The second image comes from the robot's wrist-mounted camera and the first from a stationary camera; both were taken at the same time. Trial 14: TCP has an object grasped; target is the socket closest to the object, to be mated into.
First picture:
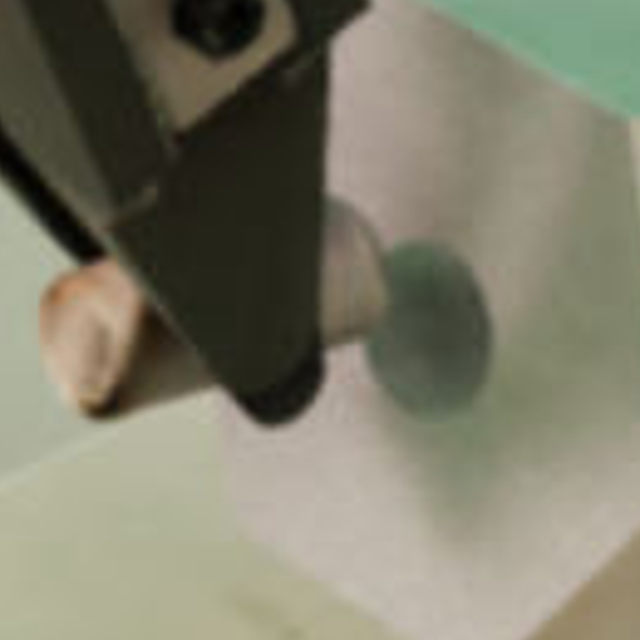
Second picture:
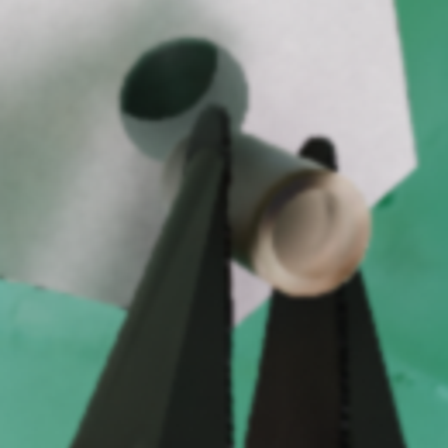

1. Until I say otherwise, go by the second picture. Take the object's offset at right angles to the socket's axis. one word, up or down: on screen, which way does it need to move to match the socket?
up
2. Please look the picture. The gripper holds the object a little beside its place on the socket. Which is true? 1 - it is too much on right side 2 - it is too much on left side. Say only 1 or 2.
1
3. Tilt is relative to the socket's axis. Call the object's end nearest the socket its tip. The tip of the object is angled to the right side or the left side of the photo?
It is angled to the left side.
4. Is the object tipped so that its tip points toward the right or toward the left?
Its tip points toward the left.
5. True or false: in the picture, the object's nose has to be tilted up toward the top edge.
True
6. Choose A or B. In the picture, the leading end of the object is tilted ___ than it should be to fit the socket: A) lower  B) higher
A
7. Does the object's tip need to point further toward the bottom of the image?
No
